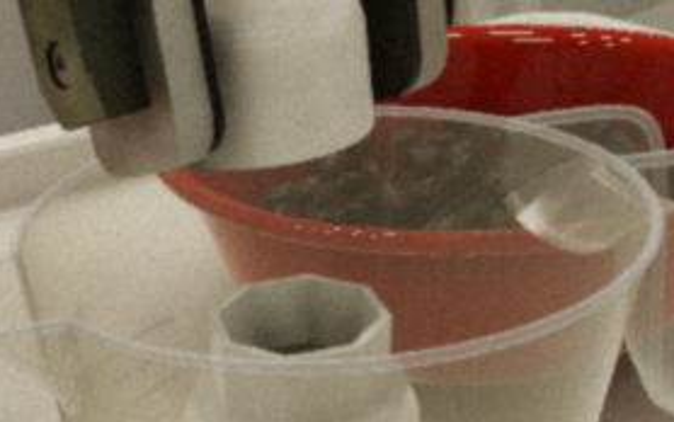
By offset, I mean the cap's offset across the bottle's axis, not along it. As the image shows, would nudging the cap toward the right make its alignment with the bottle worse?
No
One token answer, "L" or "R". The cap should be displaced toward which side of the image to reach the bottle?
R
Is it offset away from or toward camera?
Away
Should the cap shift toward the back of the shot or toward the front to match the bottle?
Toward the front
